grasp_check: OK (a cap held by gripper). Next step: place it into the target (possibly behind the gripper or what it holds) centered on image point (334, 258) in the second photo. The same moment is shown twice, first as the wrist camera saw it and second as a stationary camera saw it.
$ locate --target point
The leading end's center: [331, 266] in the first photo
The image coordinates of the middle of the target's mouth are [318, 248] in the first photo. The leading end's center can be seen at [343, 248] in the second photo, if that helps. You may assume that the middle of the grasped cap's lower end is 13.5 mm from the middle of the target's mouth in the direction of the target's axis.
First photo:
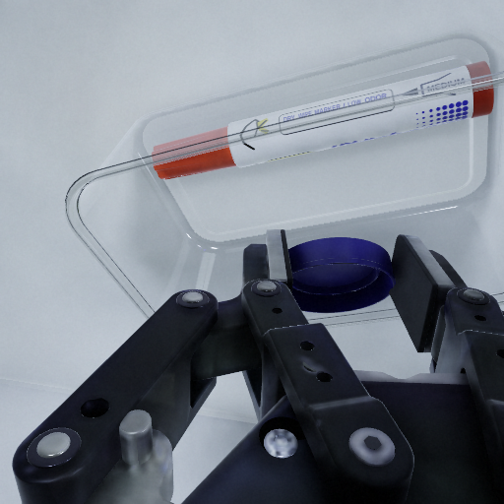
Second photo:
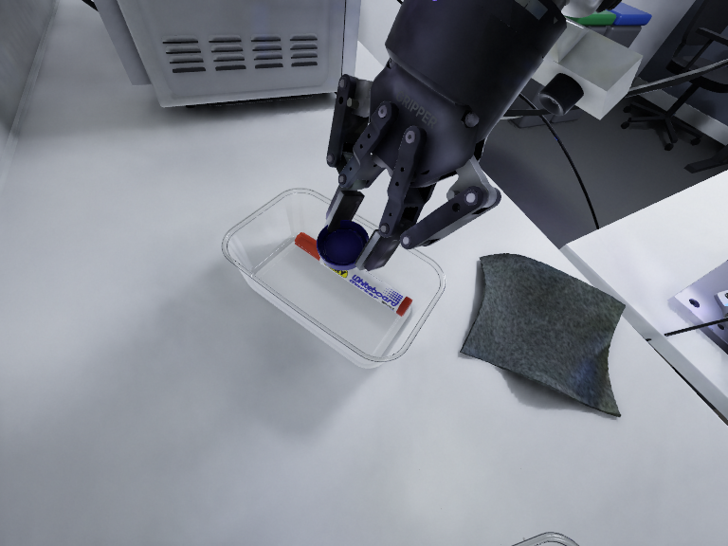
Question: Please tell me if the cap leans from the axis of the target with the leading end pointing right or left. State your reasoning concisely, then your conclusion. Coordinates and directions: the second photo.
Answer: Leading end at [343, 248]
10 mm back along its center line: [342, 241]
If it were straight, that would be at [344, 239]
The difference has a component of 1.7 px left
At about 1.29 px/mm, that's 1.7 / 1.29 = 1.3 mm
Its rear end leans asin(1.3 / 10) = 7° that way, so its leading end points right
=> right
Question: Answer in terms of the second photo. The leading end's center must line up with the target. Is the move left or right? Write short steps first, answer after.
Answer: Leading end at [343, 248], target at [334, 258]
Gap along the axis ≈ 13.5 mm
Pushed straight in, it lands at [342, 258]
Its miss has a component of 8.0 px right
Scale that way ≈ 1.19 px/mm
Offset = 8.0 / 1.19 = 6.7 mm
=> left
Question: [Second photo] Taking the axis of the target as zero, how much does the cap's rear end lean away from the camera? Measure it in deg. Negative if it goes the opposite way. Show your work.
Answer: If it were straight, the cap would be seen about 40° from end-on
It's seen about 30° from end-on
Its rear end leans 40 - 30 = 10° toward the camera, so its leading end points away from the camera
=> -10
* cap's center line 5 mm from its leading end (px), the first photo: [332, 278]
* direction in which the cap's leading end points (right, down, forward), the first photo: [0.00, -0.87, 0.49]
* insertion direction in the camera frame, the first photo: [0.06, -0.75, 0.66]
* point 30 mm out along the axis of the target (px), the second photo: [336, 234]
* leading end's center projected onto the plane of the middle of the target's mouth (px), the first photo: [329, 238]
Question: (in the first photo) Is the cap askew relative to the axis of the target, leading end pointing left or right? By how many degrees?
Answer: left, 2°
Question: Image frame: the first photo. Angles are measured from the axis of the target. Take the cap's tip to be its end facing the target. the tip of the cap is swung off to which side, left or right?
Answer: left
